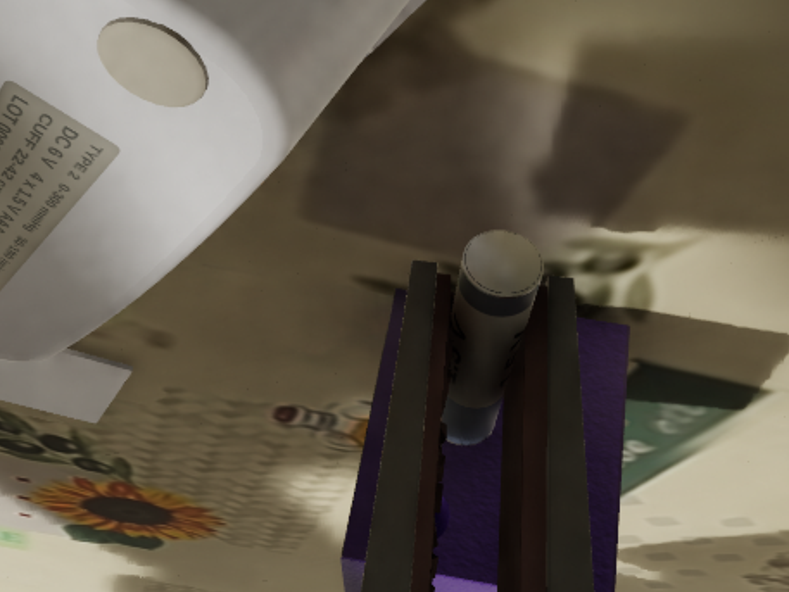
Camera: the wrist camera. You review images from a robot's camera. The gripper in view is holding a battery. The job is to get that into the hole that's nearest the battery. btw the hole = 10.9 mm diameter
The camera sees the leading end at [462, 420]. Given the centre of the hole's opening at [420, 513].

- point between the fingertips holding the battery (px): [482, 312]
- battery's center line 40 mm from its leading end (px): [498, 279]
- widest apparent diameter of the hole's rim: 60 px
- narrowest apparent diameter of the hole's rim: 58 px
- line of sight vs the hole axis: 17 degrees
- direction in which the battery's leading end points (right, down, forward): [-0.05, 0.59, 0.81]
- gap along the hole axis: 30.4 mm
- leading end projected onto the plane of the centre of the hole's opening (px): [450, 482]
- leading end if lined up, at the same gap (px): [427, 456]
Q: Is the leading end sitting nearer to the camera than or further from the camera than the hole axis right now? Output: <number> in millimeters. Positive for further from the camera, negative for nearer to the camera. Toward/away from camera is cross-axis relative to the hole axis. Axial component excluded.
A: 6.9
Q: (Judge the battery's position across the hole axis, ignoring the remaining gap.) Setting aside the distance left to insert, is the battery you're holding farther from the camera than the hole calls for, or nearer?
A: Farther
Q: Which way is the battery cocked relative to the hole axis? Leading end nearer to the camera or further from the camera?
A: nearer
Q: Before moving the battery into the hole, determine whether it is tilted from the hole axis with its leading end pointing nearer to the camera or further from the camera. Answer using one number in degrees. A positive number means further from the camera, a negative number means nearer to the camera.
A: -5
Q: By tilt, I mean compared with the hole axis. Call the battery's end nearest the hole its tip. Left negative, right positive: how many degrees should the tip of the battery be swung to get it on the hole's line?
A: 2°
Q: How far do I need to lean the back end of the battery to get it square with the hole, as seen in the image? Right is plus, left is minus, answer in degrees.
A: -2°
